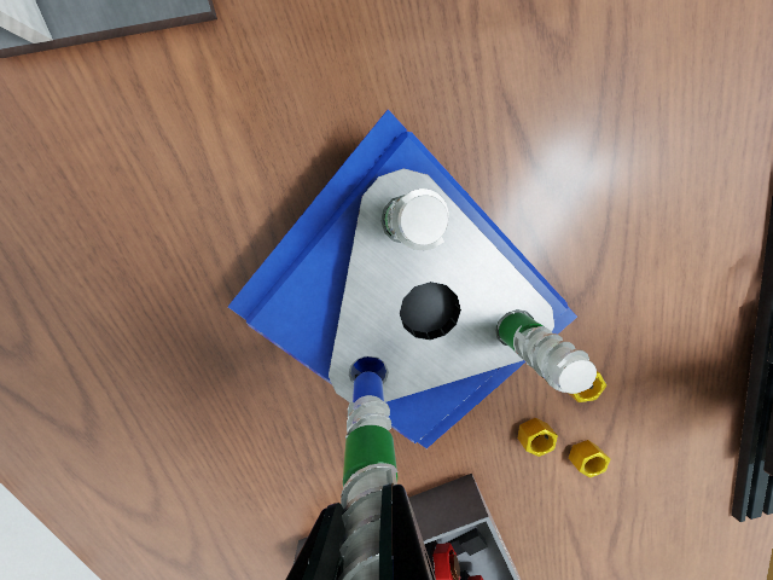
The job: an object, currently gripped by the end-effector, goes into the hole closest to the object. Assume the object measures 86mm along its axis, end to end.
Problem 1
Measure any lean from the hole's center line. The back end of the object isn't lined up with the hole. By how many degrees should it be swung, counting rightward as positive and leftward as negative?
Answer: -1.6°
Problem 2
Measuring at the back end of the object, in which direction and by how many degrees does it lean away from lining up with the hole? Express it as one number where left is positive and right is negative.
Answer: -1.6°
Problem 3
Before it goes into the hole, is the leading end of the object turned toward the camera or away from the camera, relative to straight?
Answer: toward
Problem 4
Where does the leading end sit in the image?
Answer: (368,380)
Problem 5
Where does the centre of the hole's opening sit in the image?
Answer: (368,373)
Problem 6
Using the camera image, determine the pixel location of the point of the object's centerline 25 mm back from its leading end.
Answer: (368,416)
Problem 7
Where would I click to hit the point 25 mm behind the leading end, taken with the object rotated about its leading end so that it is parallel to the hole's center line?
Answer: (367,413)
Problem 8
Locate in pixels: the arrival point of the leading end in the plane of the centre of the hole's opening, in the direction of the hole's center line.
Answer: (368,372)
